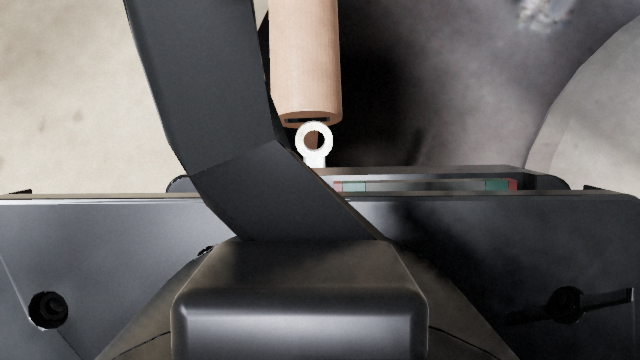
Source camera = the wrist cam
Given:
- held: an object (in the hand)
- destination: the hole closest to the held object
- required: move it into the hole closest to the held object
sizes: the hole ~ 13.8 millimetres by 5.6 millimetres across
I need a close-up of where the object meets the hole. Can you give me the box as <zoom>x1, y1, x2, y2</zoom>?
<zoom>270, 70, 370, 170</zoom>
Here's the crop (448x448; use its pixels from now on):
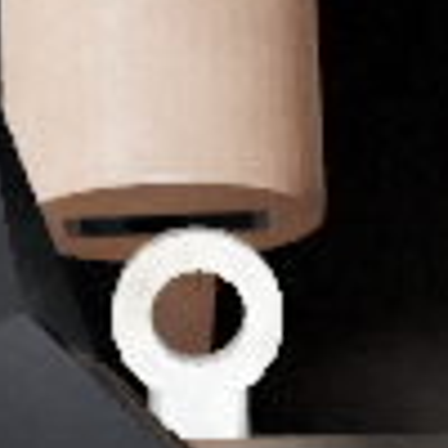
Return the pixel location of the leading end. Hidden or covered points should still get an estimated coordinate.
[196, 229]
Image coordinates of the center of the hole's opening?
[166, 224]
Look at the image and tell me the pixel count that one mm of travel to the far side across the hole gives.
3.2
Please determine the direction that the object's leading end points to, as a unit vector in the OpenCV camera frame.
[-0.02, -0.97, -0.24]
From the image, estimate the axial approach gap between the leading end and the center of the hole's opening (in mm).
4.1
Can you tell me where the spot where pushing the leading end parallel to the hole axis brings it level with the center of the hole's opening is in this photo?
[194, 174]
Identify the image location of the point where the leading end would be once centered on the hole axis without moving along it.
[168, 275]
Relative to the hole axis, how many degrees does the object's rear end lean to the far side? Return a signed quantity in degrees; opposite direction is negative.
21
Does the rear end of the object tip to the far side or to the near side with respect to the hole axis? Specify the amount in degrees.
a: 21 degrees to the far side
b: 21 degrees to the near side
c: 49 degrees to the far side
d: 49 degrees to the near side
a
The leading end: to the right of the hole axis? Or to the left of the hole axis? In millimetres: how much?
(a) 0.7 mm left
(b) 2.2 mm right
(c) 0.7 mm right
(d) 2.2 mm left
b
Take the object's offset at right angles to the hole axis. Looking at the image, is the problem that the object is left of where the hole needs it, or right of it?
It's right of it.
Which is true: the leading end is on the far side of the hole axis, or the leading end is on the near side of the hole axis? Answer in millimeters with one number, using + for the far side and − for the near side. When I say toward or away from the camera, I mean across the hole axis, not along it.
-14.1
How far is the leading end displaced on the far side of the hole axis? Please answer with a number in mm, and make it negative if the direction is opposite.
-14.1
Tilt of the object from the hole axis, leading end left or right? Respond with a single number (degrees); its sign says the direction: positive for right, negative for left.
1
